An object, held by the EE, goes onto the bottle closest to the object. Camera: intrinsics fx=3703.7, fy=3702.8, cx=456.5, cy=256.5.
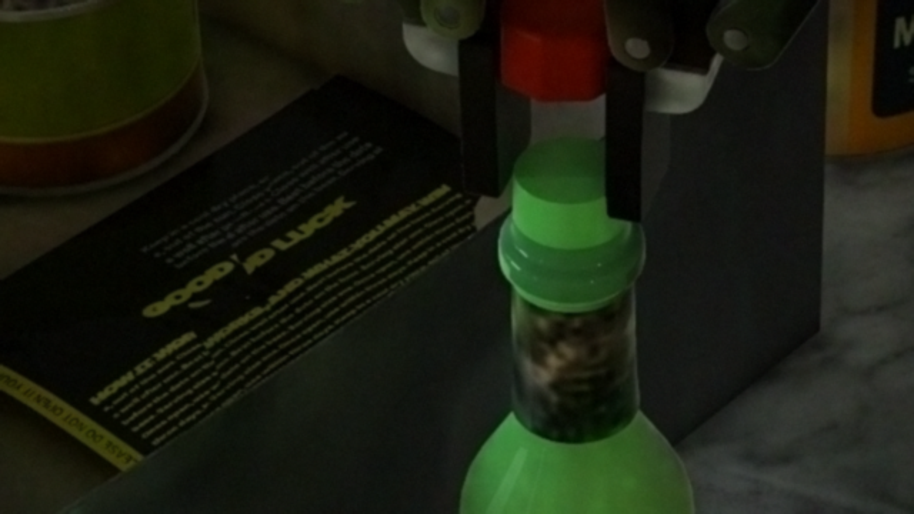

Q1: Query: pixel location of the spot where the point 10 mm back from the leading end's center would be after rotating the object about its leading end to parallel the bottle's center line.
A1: [560, 27]
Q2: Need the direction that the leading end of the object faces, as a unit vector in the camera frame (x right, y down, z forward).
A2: [0.00, 0.83, 0.55]
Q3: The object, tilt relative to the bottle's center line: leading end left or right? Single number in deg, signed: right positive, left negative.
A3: -2
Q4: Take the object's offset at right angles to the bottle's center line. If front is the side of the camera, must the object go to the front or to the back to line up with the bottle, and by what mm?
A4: To the front, 2.6 mm.
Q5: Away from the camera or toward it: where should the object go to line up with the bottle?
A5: Toward it
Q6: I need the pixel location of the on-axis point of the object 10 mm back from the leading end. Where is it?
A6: [561, 24]
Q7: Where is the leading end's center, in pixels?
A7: [561, 70]
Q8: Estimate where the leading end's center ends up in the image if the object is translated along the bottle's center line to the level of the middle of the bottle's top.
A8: [563, 161]
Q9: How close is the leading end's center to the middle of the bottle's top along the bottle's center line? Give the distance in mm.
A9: 21.5 mm
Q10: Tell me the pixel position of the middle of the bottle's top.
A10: [569, 169]
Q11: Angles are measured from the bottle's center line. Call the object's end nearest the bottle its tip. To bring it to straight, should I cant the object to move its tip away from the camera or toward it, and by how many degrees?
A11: Tip away from the camera, 5°
